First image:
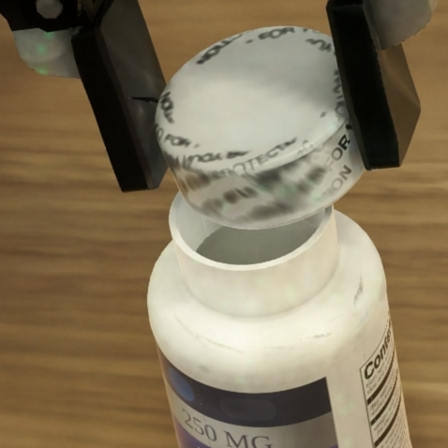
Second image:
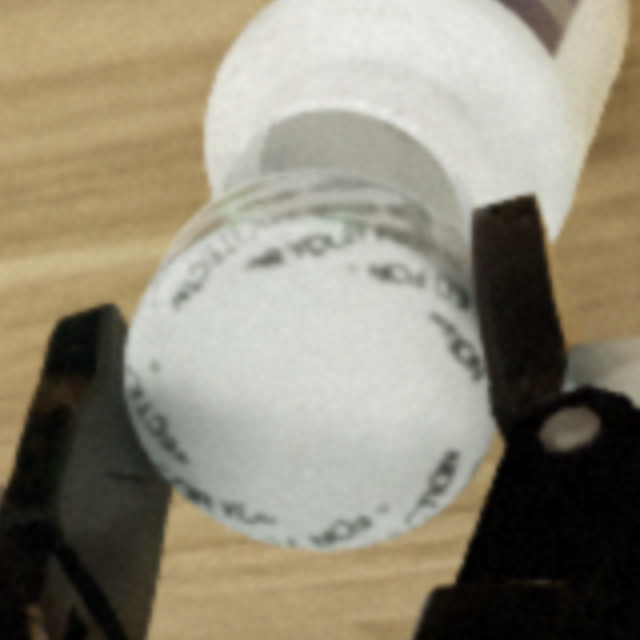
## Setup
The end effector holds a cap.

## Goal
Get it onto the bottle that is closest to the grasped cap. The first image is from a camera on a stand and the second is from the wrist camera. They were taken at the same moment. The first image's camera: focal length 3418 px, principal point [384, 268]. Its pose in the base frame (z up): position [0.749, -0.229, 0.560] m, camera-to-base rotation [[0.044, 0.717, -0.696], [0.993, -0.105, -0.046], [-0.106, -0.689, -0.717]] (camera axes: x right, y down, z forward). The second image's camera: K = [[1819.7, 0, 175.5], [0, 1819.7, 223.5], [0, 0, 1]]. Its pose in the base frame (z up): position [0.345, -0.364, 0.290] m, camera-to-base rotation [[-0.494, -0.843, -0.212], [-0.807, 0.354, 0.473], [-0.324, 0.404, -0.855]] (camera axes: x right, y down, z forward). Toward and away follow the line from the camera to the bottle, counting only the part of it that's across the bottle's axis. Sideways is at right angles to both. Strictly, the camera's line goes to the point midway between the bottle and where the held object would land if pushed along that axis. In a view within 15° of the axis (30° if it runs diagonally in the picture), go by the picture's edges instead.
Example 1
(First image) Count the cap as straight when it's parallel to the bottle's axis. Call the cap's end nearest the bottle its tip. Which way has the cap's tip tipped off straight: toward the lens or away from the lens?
Toward the lens, by 3°.
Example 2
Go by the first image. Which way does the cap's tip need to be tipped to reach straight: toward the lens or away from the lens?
Away from the lens, by 3°.
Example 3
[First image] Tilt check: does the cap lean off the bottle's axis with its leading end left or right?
Right
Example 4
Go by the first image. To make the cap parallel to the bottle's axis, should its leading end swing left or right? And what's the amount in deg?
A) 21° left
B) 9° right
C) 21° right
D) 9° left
D
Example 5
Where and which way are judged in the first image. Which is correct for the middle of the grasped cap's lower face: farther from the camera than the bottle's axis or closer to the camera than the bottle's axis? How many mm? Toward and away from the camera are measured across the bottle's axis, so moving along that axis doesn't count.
Farther, 8.1 mm
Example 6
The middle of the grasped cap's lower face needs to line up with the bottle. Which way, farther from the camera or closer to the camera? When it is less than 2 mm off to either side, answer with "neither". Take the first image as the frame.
Closer
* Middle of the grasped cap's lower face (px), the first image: [278, 159]
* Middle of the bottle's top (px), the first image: [250, 210]
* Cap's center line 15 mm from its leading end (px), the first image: [256, 102]
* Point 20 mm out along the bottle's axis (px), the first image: [235, 134]
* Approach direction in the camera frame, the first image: [0.11, 0.69, 0.72]
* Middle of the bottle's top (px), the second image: [341, 226]
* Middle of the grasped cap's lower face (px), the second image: [324, 324]
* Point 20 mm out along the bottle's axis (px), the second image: [293, 305]
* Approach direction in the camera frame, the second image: [0.32, -0.40, 0.86]
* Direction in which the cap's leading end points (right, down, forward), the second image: [0.18, -0.37, 0.91]
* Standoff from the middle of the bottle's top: 4.0 mm
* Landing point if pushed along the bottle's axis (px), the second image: [332, 309]
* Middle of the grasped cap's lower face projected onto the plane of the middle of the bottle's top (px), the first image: [281, 174]
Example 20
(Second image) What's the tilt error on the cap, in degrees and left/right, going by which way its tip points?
6° left
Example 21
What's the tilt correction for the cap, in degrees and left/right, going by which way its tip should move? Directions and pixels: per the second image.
6° right
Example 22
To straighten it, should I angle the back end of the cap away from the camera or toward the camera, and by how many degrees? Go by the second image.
Away from the camera, 6 degrees
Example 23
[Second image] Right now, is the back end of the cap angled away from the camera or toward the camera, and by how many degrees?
Toward the camera, 6 degrees
